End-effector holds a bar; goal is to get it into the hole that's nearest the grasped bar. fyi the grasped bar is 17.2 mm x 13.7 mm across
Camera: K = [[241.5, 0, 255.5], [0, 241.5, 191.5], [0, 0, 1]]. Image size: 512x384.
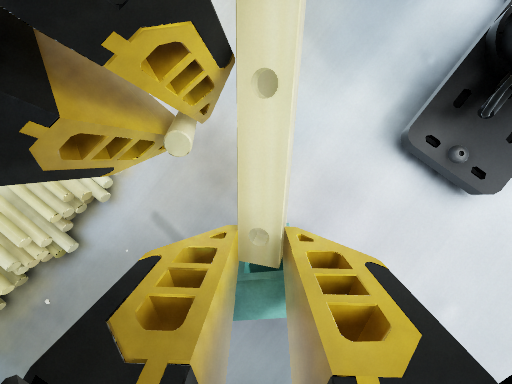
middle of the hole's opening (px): (264, 259)
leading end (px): (261, 254)
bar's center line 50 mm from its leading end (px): (266, 136)
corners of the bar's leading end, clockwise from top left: (246, 241), (284, 248), (279, 269), (237, 261)
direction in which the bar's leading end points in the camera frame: [-0.02, 0.91, 0.41]
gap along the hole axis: 10.9 mm
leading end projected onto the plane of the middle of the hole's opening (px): (264, 273)

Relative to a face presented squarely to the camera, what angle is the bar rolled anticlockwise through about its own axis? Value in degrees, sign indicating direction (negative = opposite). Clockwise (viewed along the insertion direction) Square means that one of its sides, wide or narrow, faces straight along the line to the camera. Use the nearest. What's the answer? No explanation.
-12

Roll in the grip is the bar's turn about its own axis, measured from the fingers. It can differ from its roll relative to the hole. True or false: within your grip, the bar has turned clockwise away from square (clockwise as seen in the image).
True

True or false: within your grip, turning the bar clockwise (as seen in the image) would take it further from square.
True

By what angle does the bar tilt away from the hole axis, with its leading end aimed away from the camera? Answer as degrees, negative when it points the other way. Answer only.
-1

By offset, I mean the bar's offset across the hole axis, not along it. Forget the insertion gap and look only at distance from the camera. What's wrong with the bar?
Too close to the camera.

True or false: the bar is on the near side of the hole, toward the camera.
True

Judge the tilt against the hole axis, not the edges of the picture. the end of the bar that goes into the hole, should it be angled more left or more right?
right

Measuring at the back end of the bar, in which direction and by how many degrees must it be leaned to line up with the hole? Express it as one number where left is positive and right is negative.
+9°

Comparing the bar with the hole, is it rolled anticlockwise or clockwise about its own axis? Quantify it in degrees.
clockwise, 13°
